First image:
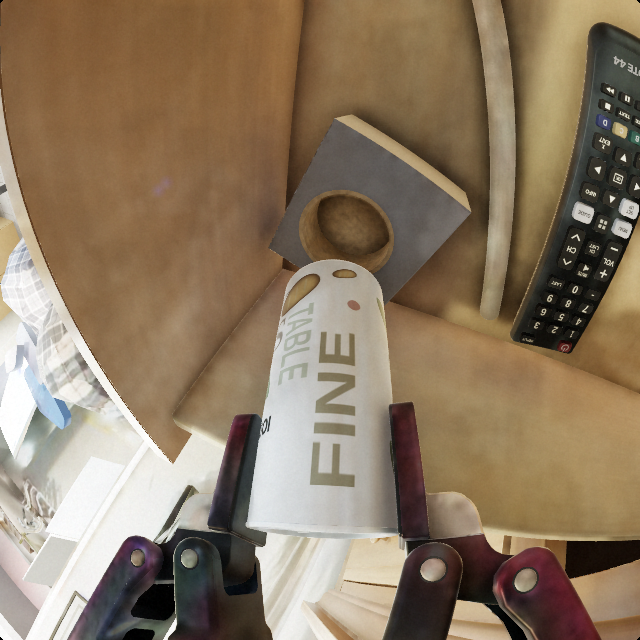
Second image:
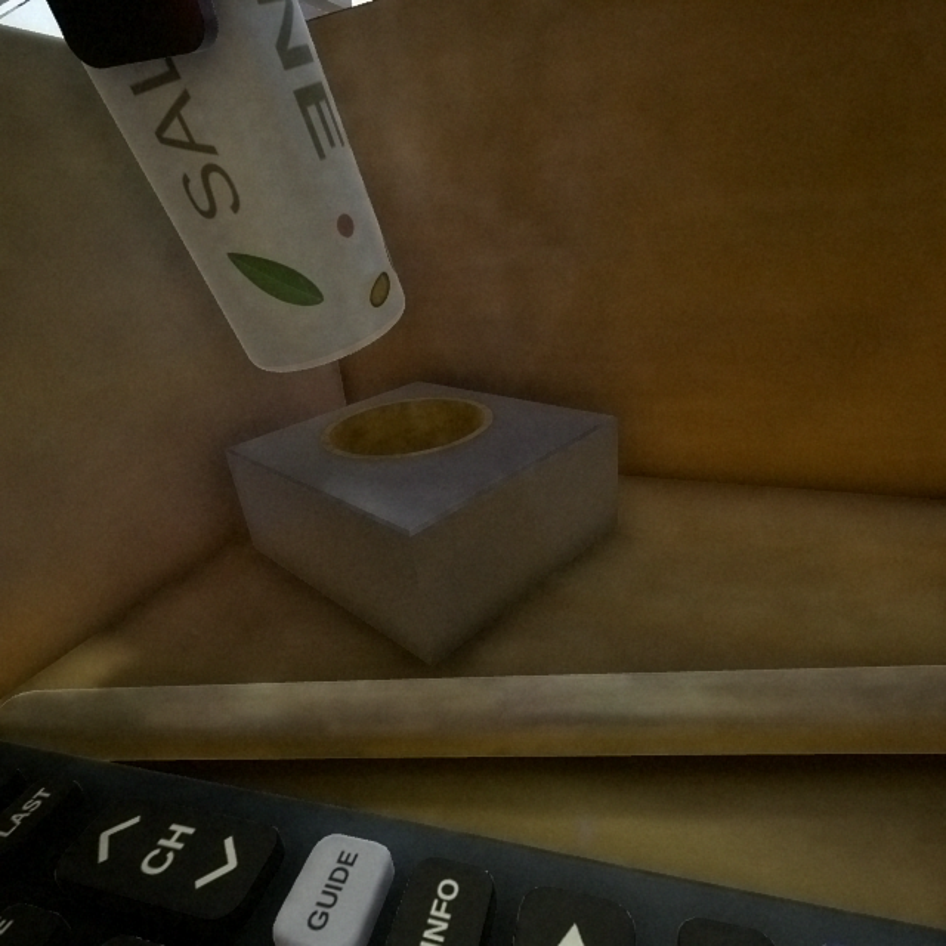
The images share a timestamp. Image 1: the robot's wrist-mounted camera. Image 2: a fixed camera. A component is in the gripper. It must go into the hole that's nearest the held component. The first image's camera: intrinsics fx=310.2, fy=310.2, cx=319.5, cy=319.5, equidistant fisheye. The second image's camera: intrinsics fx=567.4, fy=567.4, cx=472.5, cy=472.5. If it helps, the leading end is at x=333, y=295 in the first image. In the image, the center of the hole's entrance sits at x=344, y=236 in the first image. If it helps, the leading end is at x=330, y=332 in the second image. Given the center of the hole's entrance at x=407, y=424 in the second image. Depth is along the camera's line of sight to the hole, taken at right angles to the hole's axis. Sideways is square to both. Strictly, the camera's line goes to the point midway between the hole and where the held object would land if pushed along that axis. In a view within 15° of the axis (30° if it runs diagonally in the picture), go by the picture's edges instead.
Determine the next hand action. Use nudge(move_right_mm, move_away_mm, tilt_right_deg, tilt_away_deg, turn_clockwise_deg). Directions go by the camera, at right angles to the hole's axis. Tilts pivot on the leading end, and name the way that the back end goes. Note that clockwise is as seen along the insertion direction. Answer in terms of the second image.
nudge(14.8, -5.0, 12, 11, 0)
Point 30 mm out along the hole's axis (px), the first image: x=324, y=269
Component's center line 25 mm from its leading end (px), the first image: x=331, y=342
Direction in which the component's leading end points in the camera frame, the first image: [0.06, -0.74, 0.68]
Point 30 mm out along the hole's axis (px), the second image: x=388, y=306
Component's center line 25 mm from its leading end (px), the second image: x=284, y=230
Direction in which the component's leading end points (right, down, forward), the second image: [0.27, 0.76, 0.60]
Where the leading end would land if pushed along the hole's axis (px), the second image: x=350, y=427
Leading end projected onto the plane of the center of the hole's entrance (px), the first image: x=348, y=265
